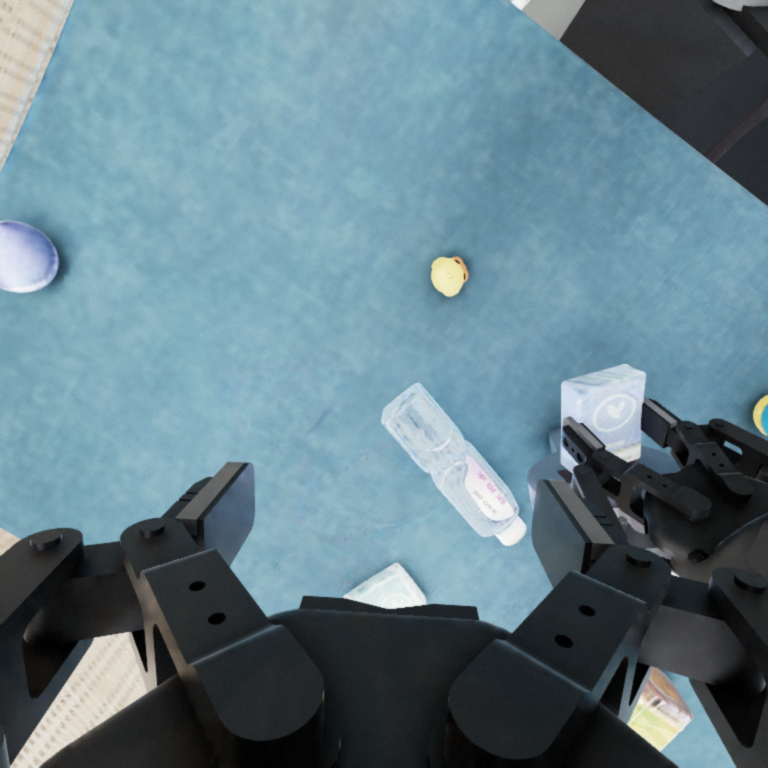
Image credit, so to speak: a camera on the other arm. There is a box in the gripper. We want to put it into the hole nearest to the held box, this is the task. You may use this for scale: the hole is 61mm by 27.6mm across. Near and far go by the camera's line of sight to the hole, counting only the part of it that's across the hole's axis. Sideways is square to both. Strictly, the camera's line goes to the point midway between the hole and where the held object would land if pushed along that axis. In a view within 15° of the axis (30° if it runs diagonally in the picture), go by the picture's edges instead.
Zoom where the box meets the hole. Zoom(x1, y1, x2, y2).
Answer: zoom(520, 310, 710, 500)
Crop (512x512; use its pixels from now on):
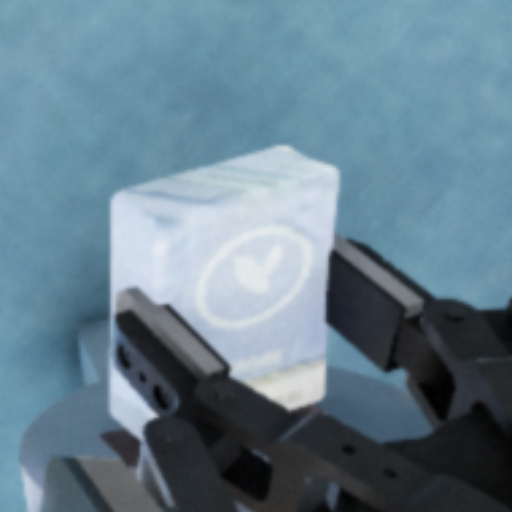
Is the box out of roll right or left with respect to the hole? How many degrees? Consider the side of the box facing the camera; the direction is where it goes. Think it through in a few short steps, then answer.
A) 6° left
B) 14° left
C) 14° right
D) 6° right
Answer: Across its leading end, its midline runs from [133, 439] to [299, 382]
Matched to the hole, that would run from [122, 425] to [313, 395]
So it's rolled about 14° right
So: C
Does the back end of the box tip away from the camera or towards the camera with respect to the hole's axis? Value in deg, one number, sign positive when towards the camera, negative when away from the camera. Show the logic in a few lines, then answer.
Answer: If it were straight, the box would be seen about 65° from end-on
It's seen about 52° from end-on
Its back end leans 65 - 52 = 13° towards the camera, so its leading end points away from the camera
So: +13
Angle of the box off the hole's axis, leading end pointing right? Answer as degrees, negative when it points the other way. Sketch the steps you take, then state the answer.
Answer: Leading end at [217, 410]
50 mm back along its center line: [220, 263]
If it were straight, that would be at [195, 245]
The difference has a component of 22.7 px right
At about 4.01 px/mm, that's 22.7 / 4.01 = 5.7 mm
Its back end leans asin(5.7 / 50) = 7° that way, so its leading end points left
So: -7
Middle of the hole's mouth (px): [219, 433]
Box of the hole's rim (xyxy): [99, 399, 343, 468]
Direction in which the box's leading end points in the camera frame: [0.19, 0.87, 0.46]
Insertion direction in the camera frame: [0.22, 0.95, 0.21]
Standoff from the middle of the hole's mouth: 7.3 mm
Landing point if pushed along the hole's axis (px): [220, 434]
